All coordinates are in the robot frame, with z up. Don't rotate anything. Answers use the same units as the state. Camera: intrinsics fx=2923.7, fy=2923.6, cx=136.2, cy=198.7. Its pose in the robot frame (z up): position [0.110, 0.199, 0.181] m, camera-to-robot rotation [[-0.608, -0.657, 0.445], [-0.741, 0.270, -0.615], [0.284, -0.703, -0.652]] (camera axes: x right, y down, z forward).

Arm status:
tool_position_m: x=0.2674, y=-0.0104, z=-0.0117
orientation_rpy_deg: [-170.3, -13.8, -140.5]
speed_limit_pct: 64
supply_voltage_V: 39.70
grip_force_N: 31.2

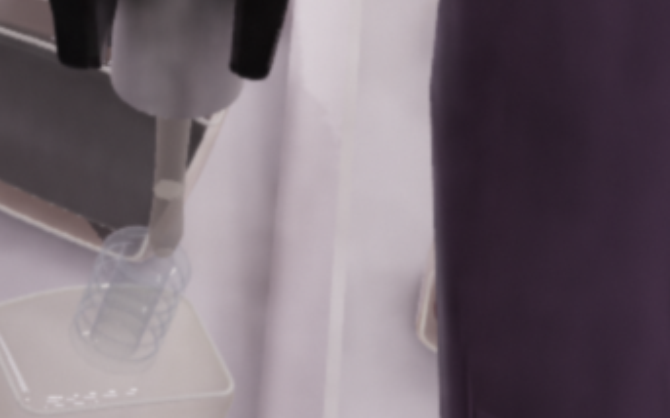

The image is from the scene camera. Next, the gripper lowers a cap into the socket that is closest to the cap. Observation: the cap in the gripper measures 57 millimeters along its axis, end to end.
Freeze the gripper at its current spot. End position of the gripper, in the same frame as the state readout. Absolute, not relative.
x=0.2674, y=-0.0104, z=-0.0117
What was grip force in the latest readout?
31.2 N
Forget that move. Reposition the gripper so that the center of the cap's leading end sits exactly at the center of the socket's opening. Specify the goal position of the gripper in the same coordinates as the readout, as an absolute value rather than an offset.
x=0.2688, y=-0.0096, z=-0.0134
